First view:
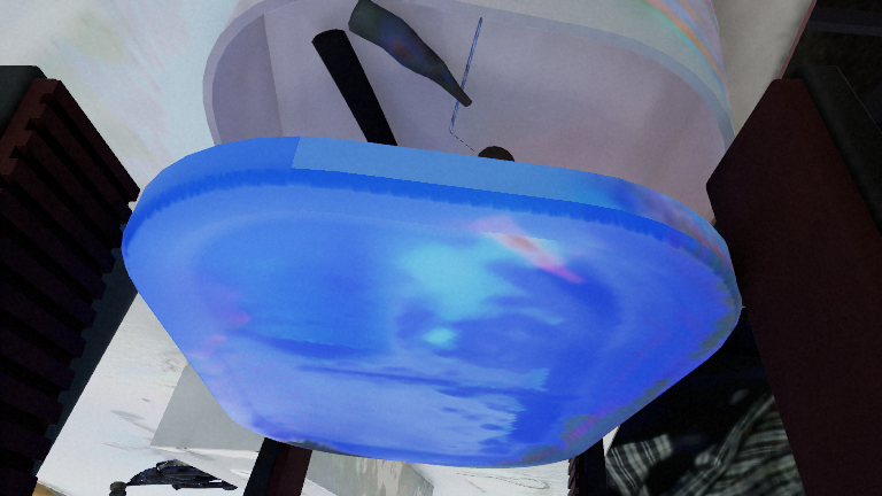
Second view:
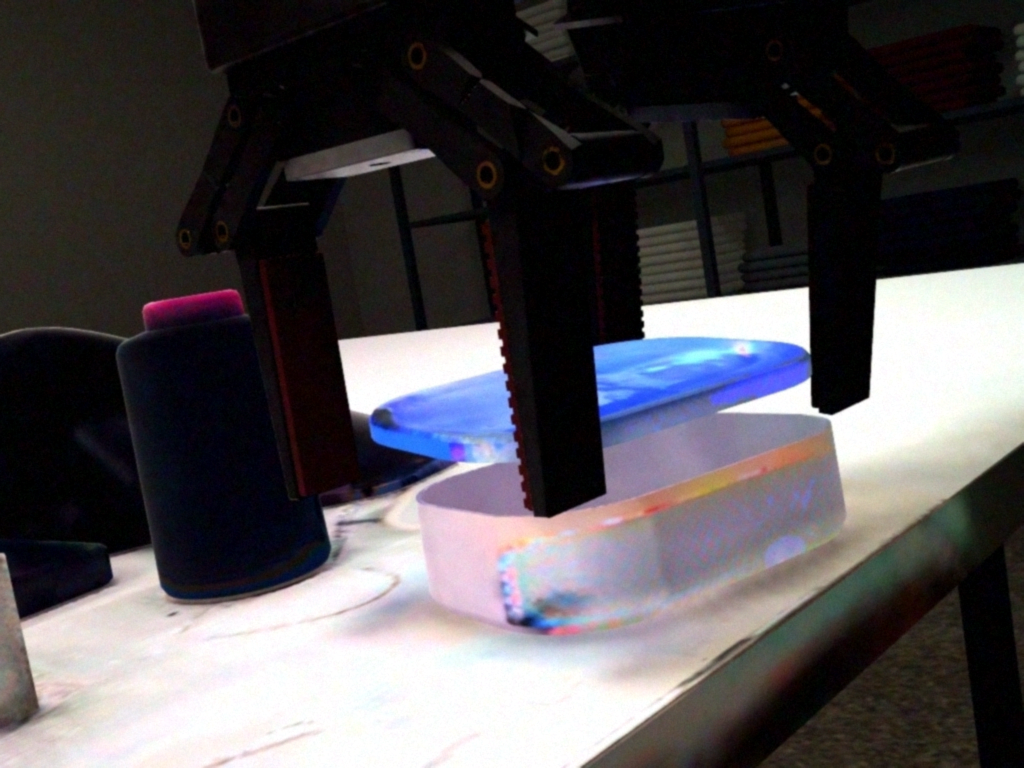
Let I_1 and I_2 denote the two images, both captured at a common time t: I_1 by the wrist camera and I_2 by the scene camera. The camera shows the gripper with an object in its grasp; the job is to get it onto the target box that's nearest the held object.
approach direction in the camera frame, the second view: [0.16, 0.98, 0.11]
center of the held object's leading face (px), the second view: (594, 399)
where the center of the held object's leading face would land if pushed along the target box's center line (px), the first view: (434, 284)

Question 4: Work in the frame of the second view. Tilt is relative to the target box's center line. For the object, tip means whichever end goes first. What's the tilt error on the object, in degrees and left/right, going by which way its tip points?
2° left

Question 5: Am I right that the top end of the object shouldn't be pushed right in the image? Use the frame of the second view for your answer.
Yes
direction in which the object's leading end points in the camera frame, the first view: [0.08, -0.83, 0.55]
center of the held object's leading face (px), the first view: (419, 363)
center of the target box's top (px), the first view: (439, 266)

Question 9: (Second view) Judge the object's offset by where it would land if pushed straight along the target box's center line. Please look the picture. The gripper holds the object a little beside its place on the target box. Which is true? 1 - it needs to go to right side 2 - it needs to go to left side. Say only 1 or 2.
1

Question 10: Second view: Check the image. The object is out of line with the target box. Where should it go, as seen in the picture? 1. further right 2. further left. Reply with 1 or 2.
1

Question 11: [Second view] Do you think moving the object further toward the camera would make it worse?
Yes

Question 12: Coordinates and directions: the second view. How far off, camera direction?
5.0 mm too close to the camera.
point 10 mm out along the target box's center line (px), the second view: (620, 426)
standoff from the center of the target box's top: 20.4 mm
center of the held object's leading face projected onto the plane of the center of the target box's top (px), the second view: (604, 463)
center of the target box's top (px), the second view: (625, 456)
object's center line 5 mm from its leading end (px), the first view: (417, 384)

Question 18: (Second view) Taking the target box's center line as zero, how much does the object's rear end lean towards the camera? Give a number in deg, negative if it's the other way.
+4

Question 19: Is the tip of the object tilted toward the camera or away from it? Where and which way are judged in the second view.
away
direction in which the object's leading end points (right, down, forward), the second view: [0.13, 0.97, 0.19]

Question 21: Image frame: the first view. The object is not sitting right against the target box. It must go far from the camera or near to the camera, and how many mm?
Near to the camera, by 8.4 mm.

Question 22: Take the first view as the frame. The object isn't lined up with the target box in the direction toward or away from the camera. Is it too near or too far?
Too far
